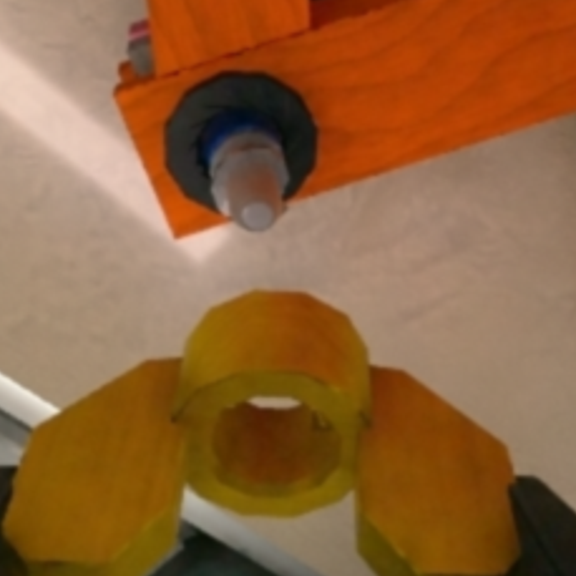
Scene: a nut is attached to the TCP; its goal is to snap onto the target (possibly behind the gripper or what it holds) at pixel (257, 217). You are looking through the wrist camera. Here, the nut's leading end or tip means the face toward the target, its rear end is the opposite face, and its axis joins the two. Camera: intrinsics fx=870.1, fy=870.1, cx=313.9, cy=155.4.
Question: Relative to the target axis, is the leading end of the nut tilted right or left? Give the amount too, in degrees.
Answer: 9.5° right
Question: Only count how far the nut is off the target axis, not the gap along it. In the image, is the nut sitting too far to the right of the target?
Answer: No
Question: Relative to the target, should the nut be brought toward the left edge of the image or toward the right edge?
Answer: It should be brought toward the right edge.
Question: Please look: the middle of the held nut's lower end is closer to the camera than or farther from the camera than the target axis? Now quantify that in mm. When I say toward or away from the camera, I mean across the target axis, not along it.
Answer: 6 mm farther
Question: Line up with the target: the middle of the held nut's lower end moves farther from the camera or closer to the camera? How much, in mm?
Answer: 6 mm closer
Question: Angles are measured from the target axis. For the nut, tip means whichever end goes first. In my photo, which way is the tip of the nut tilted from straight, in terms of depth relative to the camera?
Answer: Toward the camera
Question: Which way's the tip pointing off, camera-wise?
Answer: Toward the camera.
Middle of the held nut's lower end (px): (276, 360)
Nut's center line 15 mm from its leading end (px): (271, 456)
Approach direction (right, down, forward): [-0.16, -0.42, 0.89]
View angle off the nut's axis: 41.7°
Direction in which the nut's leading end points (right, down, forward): [0.00, -0.48, 0.88]
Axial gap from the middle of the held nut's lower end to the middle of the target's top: 25 mm
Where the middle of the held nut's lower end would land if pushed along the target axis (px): (256, 254)
